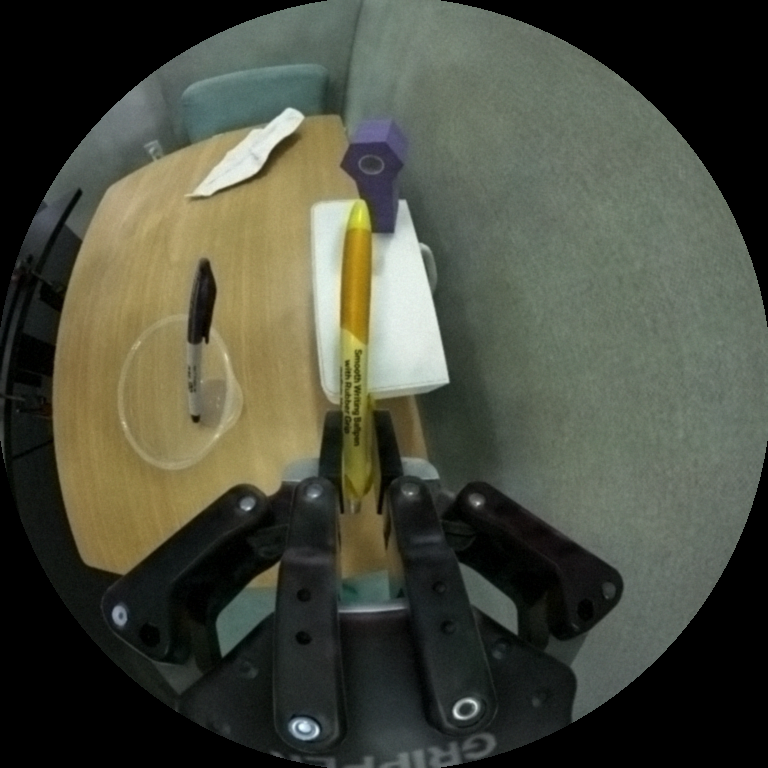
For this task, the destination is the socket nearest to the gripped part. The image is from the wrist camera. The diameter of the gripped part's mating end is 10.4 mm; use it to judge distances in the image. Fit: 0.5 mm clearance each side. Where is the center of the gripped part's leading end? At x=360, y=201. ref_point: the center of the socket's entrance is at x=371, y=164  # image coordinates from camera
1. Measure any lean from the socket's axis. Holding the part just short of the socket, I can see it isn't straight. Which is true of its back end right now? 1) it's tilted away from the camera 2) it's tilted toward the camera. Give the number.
1

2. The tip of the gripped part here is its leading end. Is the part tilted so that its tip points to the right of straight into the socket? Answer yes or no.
no

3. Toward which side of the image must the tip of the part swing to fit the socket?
Right

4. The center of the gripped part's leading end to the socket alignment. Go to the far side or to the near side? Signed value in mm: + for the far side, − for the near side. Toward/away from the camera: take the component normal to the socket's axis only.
0.4

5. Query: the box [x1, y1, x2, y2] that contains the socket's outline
[360, 156, 382, 173]

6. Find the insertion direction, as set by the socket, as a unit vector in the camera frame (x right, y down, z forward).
[0.12, -0.98, 0.18]

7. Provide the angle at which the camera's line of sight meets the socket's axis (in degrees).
33.9

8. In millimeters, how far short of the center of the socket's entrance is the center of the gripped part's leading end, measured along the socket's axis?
31.6 mm

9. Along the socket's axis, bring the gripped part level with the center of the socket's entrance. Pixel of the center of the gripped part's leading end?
x=371, y=164

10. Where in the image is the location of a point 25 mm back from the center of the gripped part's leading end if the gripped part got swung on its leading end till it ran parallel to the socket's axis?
x=348, y=242

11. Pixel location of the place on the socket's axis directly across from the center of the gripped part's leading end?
x=360, y=202
